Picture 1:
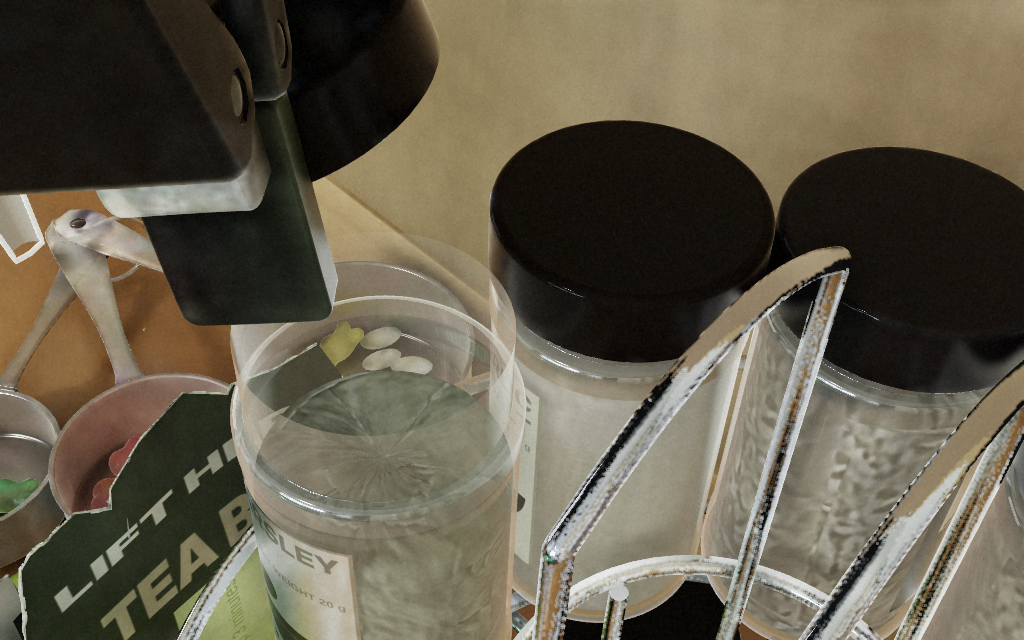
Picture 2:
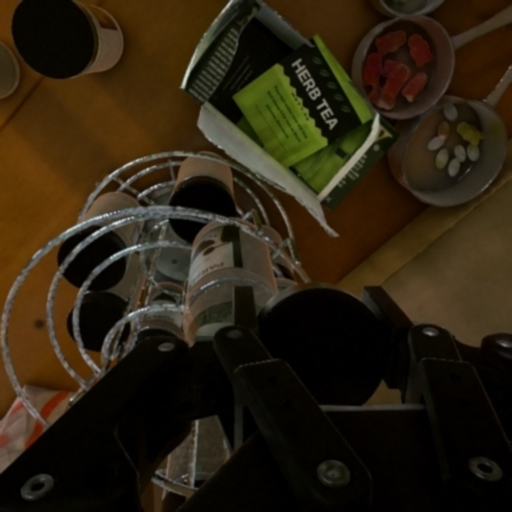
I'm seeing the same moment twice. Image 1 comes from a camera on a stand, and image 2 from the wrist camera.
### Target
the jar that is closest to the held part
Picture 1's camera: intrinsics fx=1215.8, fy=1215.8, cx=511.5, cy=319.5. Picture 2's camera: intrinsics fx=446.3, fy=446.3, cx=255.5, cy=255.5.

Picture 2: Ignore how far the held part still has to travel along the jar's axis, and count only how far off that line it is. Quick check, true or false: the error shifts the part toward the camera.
True
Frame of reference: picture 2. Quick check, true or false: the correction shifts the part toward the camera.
False
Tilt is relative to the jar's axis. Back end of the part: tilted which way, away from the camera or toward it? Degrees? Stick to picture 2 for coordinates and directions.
Toward the camera, 19°
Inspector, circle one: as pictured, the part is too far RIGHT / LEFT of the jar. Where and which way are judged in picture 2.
Right
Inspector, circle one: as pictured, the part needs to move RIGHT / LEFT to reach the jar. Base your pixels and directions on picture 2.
Left
